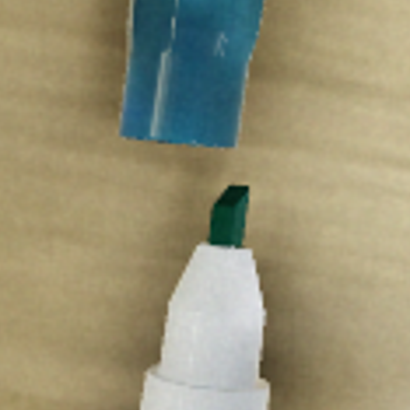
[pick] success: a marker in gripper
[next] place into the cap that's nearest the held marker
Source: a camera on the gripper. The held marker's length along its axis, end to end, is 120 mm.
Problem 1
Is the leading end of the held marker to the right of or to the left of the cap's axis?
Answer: Right

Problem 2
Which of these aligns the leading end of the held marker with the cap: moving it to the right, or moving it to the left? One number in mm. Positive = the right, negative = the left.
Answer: -8

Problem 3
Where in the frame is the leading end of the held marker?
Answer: (235, 184)

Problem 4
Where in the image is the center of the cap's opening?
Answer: (177, 143)

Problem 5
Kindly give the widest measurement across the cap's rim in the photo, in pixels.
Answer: 106 px

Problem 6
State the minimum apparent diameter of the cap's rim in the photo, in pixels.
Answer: 2 px

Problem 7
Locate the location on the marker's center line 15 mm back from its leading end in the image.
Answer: (220, 303)

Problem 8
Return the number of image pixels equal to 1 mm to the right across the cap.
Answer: 8.2

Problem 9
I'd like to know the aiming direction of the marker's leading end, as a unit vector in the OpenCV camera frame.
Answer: [0.09, -0.97, -0.25]

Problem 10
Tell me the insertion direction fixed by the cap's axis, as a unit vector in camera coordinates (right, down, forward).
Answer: [0.10, -0.97, -0.23]

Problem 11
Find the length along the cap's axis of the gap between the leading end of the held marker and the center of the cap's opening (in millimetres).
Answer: 4 mm

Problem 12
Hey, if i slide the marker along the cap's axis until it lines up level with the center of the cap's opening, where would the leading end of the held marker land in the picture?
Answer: (240, 150)
